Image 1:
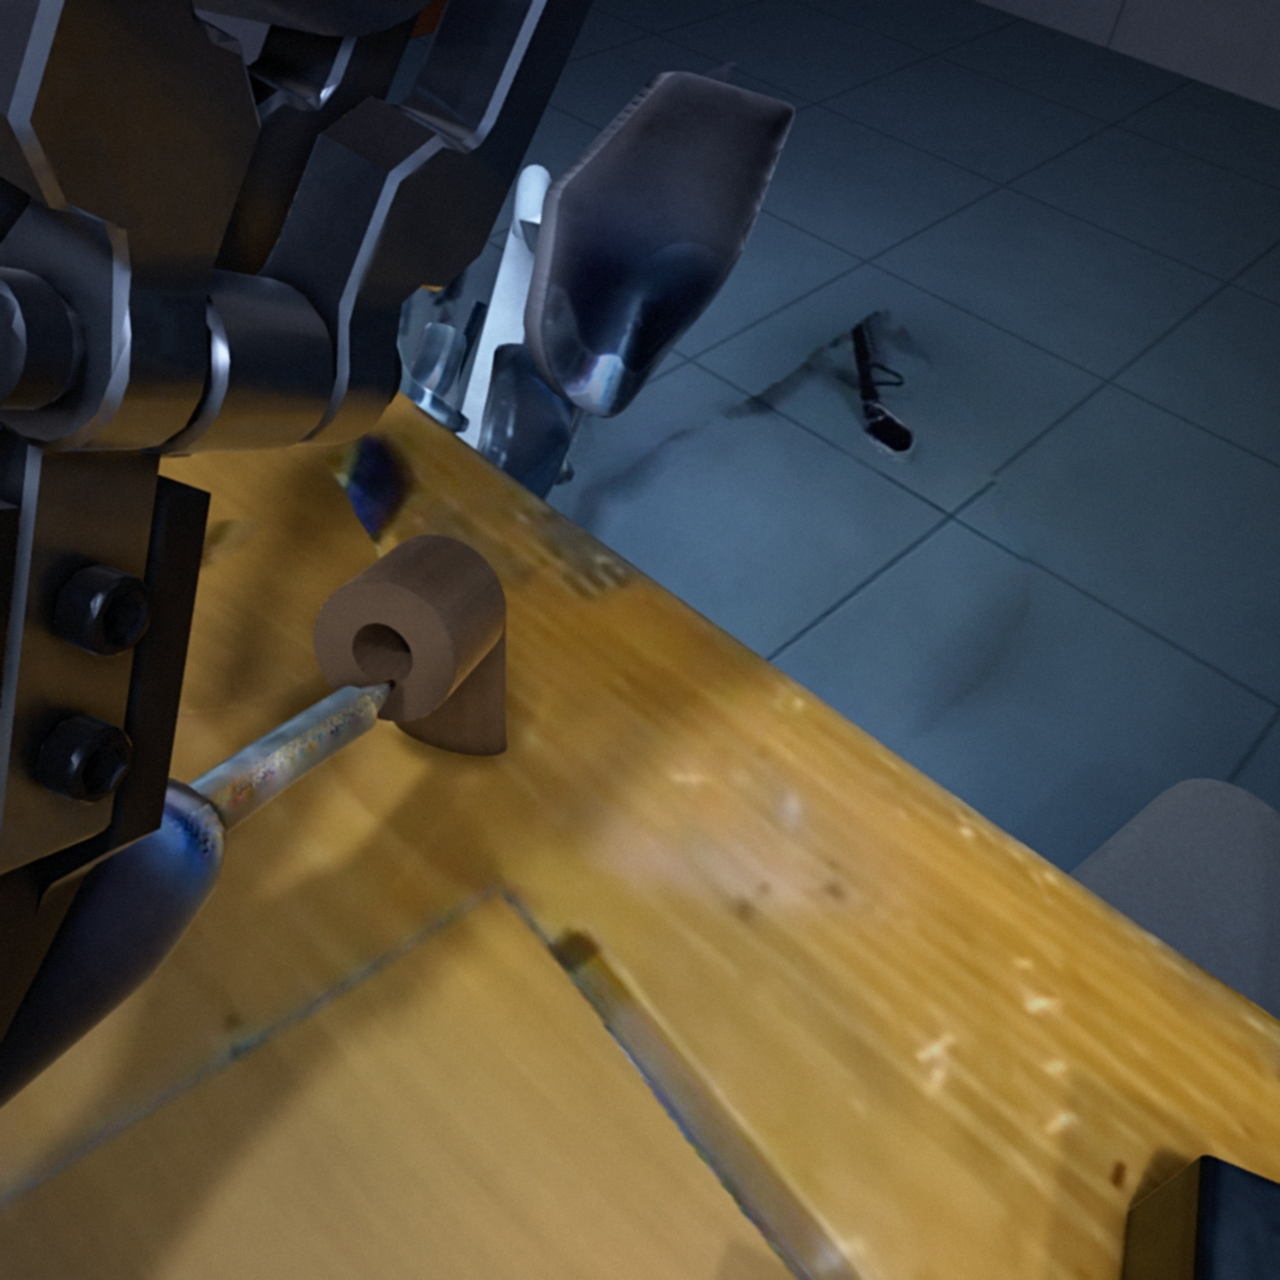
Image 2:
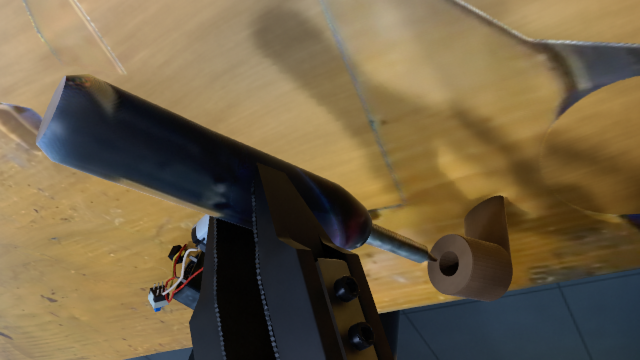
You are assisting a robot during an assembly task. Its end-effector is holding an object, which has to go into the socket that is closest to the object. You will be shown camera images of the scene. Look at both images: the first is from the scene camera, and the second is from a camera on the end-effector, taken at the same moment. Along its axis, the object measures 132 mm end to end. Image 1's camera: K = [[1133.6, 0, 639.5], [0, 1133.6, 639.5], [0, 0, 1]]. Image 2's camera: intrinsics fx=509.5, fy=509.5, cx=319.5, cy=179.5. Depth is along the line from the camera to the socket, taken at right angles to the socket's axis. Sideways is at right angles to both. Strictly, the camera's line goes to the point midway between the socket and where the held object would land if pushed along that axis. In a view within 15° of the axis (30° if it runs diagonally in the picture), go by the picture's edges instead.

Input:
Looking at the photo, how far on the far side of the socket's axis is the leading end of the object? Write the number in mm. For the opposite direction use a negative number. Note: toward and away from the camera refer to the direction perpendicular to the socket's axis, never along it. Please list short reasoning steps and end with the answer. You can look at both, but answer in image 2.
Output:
Image 2: leading end at (436, 260), socket at (448, 263)
Image 1: leading end at (393, 682), socket at (382, 654)
Let g be the gap along the axis, d the offset away from image 2's camera, and s the offset downward in image 2
s ≈ -0.3 mm
In image 2 it looks 4.3 mm out along the axis: 0.7 g + 0.72 d = 4.3
In image 1 it looks 3.9 mm across the axis (down is positive): 1.0 d = 3.9
Solving: g = 2.1 mm, d = 3.9 mm
=> 3.9
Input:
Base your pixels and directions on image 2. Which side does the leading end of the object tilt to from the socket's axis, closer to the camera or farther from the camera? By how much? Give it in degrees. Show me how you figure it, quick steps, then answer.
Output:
If it were straight, the object would be seen about 46° from end-on
It's seen about 41° from end-on
Its back end leans 46 - 41 = 5° closer to the camera, so its leading end points farther from the camera
=> Farther, 5 degrees
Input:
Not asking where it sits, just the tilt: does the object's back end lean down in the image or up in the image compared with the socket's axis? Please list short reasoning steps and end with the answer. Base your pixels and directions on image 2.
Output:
Leading end at (436, 260)
50 mm back along its center line: (333, 219)
If it were straight, that would be at (320, 235)
The difference has a component of 18.2 px up in the image
At about 3.26 px/mm, that's 18.2 / 3.26 = 5.6 mm
Its back end leans asin(5.6 / 50) = 6° that way, so its leading end points down in the image
=> Up
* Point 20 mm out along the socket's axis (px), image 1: (311, 718)
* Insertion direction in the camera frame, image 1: [0.24, -0.39, 0.89]
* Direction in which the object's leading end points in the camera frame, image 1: [0.37, -0.39, 0.84]
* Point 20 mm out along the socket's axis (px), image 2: (406, 254)
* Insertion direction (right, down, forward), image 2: [0.83, 0.23, 0.50]
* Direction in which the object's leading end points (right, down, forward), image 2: [0.76, 0.34, 0.55]
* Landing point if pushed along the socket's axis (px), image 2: (441, 261)
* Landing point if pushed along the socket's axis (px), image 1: (400, 675)
